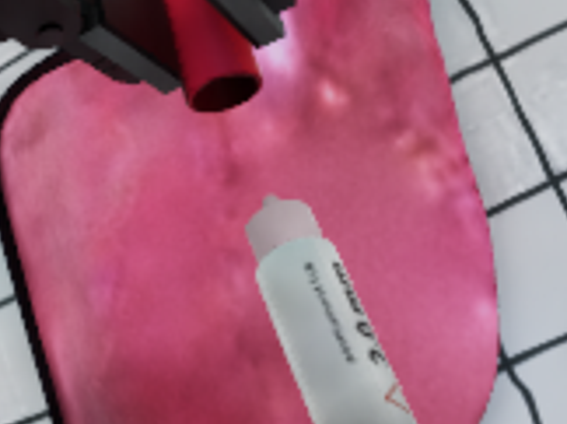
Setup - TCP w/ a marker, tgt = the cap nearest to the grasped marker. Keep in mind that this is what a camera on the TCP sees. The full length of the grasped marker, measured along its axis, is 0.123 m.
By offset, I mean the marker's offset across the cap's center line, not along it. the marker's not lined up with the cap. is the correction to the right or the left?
to the left
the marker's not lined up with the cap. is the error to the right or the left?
to the right
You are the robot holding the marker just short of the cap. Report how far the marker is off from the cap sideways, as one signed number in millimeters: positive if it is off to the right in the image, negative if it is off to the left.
+2 mm
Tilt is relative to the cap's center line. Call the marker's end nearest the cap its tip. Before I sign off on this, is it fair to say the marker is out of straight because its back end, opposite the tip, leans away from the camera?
No
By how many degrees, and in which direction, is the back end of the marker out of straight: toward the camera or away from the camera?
17°, toward the camera
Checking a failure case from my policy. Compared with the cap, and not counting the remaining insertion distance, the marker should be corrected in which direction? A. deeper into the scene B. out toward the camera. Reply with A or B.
A
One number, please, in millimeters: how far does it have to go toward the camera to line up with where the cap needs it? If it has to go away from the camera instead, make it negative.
-4 mm
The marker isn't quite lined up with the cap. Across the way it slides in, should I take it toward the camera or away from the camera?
away
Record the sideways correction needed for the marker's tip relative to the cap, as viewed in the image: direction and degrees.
Right, 3°
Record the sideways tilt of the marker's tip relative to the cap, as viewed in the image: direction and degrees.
Left, 3°
